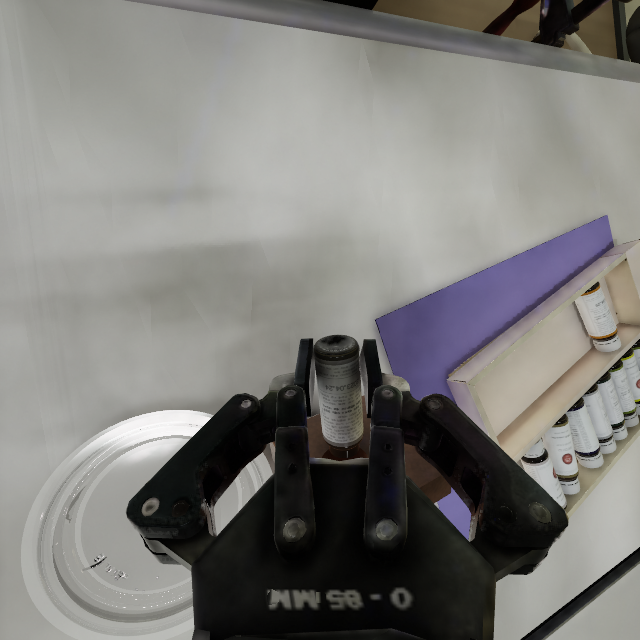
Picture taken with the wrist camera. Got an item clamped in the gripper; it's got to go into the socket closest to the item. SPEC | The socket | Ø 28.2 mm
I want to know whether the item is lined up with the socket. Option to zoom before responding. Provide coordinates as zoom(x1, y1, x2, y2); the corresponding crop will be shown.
zoom(270, 350, 470, 550)
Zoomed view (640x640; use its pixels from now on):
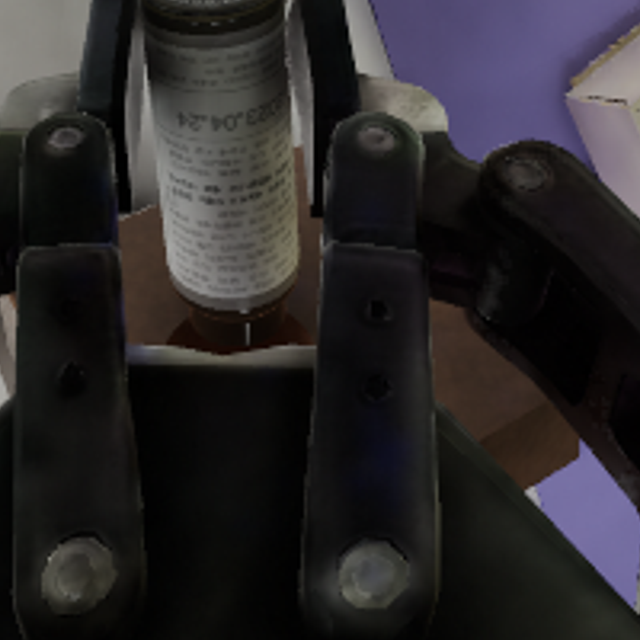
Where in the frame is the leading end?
x=237, y=310
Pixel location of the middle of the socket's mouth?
x=238, y=356
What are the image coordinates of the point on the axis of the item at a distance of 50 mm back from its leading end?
x=218, y=83
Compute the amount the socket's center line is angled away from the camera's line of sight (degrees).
45 degrees
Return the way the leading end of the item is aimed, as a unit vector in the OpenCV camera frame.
[0.09, 0.92, 0.38]
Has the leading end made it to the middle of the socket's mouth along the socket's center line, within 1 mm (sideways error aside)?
no
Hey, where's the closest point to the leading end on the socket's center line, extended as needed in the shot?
x=237, y=340
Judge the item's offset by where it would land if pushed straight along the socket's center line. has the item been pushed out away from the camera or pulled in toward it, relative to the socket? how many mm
pushed out away from the camera, 7.6 mm
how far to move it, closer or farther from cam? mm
closer, 7.6 mm
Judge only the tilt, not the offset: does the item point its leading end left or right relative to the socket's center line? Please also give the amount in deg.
0 degrees
